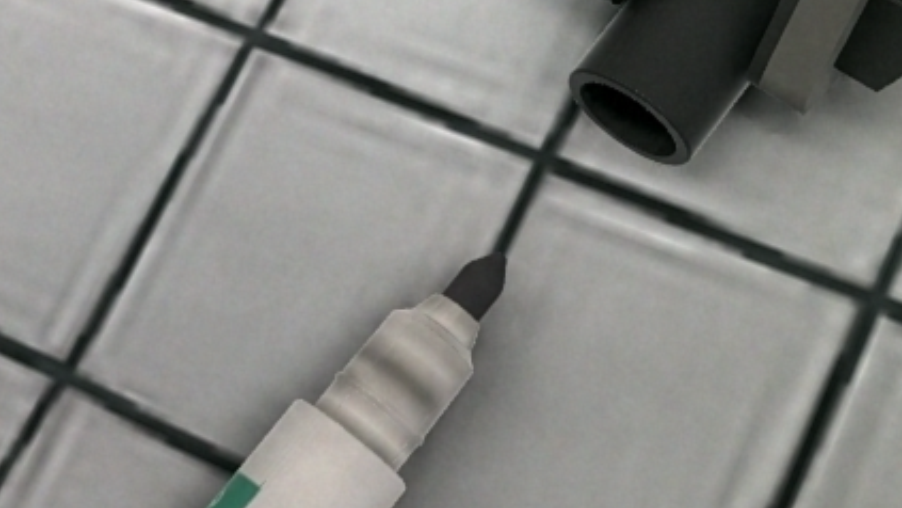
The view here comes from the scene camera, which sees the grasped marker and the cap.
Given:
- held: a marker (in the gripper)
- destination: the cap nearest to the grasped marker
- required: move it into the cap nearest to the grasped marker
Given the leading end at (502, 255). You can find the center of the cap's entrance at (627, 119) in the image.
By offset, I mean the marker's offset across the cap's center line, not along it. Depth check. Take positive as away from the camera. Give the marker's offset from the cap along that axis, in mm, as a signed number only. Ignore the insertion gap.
+2.7
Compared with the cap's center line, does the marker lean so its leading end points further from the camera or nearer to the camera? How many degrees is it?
0°
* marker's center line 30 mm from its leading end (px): (327, 472)
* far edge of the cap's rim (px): (615, 134)
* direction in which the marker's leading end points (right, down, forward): [0.63, -0.76, 0.12]
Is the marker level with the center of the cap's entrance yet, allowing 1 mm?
no
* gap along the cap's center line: 19.4 mm
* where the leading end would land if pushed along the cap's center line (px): (610, 117)
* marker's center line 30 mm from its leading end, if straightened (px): (330, 474)
